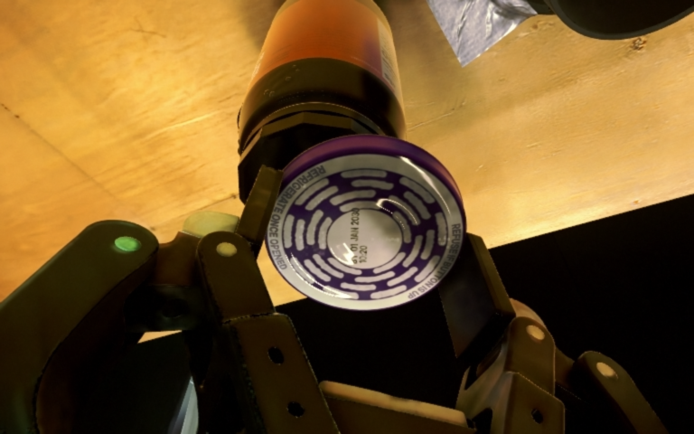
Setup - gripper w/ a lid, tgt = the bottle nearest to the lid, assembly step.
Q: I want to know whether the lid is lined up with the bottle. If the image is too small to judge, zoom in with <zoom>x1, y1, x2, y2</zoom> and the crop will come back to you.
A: <zoom>160, 0, 570, 410</zoom>
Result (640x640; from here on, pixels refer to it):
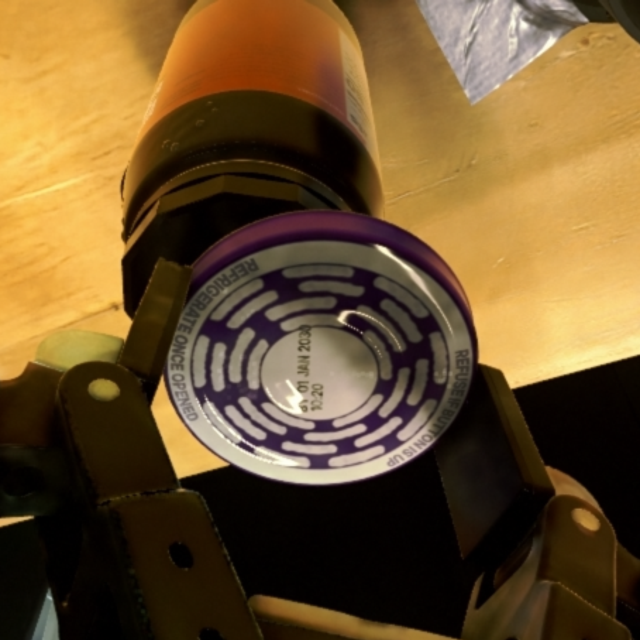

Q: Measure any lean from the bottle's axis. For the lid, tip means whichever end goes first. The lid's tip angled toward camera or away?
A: away

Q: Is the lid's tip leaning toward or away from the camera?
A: It's leaning away from the camera.

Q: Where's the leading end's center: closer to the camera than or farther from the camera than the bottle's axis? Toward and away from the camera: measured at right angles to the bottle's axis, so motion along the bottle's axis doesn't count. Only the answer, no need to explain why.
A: Closer

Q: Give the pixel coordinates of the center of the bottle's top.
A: [246, 301]

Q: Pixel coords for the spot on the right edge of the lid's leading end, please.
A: [471, 357]

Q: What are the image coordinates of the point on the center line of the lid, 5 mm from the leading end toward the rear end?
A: [318, 366]

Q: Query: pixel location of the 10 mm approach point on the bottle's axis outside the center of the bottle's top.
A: [244, 330]

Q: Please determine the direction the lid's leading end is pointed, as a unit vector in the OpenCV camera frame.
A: [0.01, -0.57, 0.82]

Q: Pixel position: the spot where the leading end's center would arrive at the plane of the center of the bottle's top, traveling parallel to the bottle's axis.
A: [316, 299]

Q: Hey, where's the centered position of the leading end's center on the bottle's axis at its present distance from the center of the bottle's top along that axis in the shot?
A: [242, 353]
